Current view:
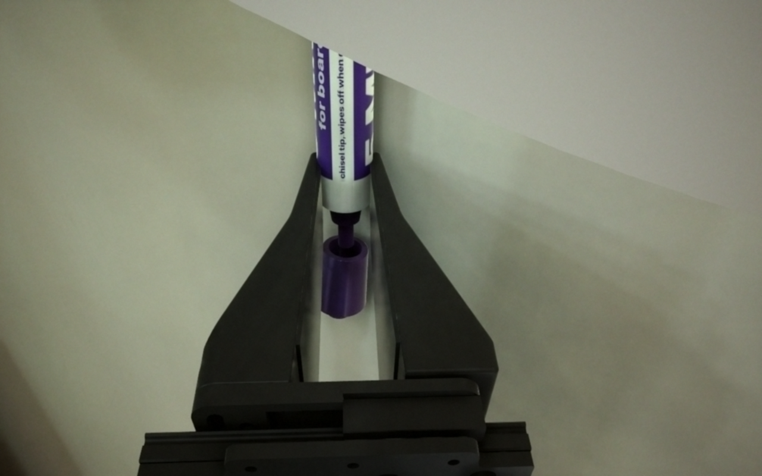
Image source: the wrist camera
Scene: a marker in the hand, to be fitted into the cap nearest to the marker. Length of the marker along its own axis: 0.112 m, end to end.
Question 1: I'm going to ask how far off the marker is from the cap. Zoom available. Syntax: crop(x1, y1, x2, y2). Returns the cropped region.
crop(280, 150, 400, 270)
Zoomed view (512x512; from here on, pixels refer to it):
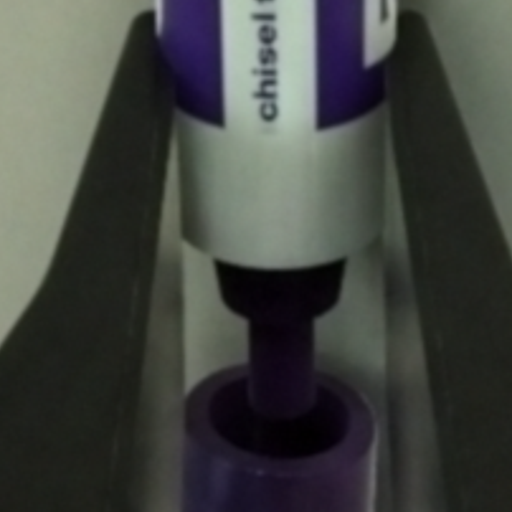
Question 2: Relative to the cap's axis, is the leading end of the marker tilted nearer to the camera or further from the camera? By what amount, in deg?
further, 1°
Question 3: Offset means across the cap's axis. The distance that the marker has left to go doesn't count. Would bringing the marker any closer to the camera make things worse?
Yes
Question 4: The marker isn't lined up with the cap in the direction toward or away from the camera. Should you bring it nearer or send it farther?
Farther
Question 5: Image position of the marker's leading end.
[282, 420]
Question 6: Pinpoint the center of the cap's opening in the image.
[279, 415]
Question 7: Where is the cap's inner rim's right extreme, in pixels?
[351, 423]
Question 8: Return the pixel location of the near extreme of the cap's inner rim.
[274, 458]
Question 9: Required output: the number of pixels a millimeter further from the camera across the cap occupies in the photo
7.5
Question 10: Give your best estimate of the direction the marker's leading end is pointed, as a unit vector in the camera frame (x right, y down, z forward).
[-0.02, 0.81, 0.58]
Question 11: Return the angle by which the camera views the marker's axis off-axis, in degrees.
53°
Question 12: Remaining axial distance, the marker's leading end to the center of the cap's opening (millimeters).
1 mm
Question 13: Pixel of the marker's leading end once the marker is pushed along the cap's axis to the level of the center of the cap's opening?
[281, 433]
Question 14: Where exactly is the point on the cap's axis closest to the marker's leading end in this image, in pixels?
[280, 402]
